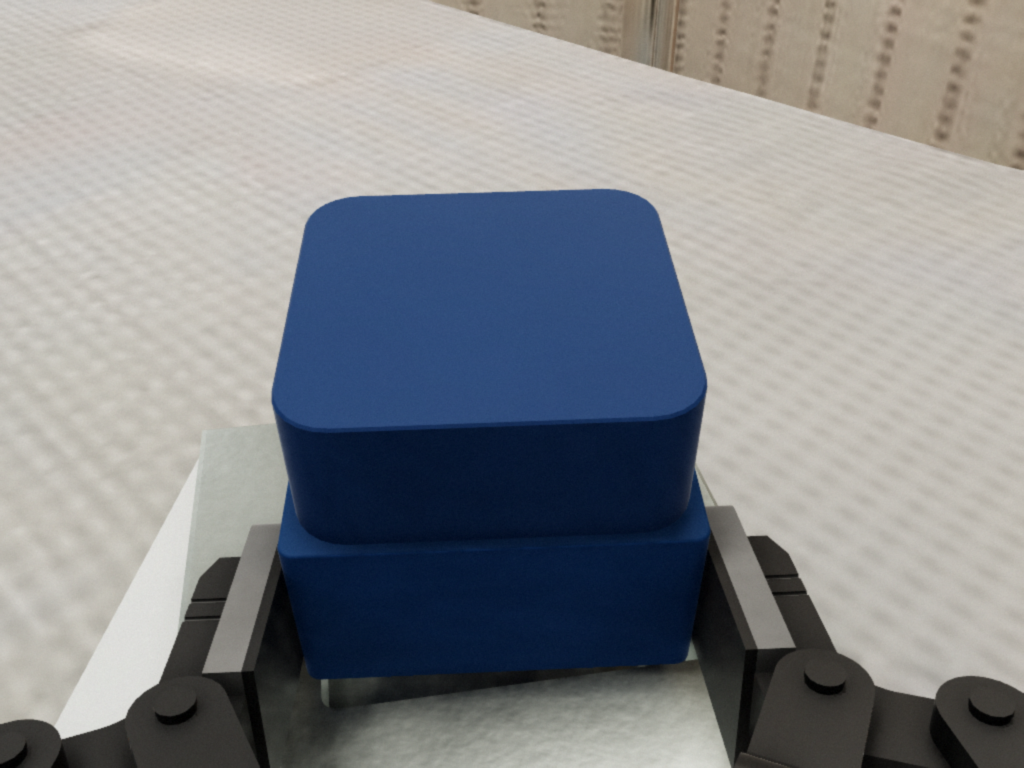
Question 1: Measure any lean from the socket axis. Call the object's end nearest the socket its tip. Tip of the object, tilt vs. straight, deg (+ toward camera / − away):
-6°
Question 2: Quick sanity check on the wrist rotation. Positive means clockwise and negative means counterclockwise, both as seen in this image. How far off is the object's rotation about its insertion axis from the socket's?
7°
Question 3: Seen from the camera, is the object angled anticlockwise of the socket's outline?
No
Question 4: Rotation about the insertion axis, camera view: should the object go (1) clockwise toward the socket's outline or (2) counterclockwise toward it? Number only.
2
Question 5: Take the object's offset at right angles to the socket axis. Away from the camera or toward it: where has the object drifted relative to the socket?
Toward it
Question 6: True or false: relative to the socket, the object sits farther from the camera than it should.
False
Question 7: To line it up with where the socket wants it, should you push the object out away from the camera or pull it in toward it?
Push out
